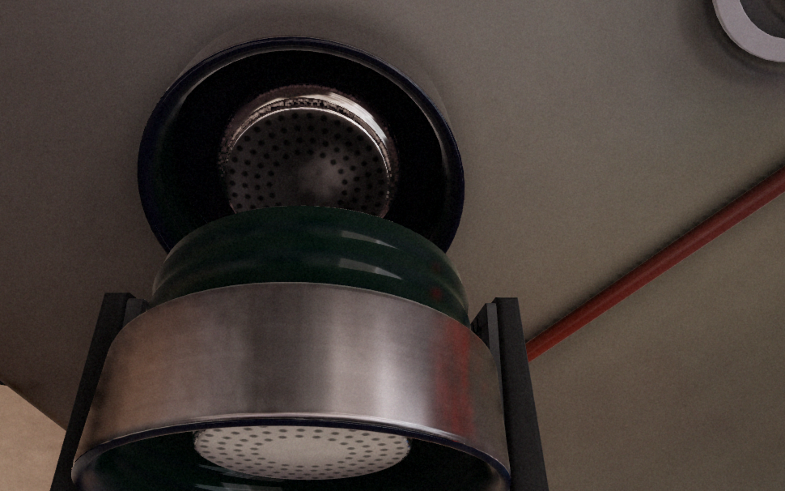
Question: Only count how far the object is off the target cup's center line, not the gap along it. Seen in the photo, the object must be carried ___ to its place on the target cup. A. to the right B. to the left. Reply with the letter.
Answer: B

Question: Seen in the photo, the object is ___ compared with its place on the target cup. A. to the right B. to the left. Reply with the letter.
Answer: A

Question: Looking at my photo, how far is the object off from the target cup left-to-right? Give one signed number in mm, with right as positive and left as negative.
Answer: +4.8 mm

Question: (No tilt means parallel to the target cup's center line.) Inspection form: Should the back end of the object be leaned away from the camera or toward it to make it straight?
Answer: The back end should be leaned 19.0° toward the camera.

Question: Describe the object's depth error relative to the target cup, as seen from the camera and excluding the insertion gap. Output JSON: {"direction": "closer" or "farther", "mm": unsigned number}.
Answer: {"direction": "farther", "mm": 13.2}
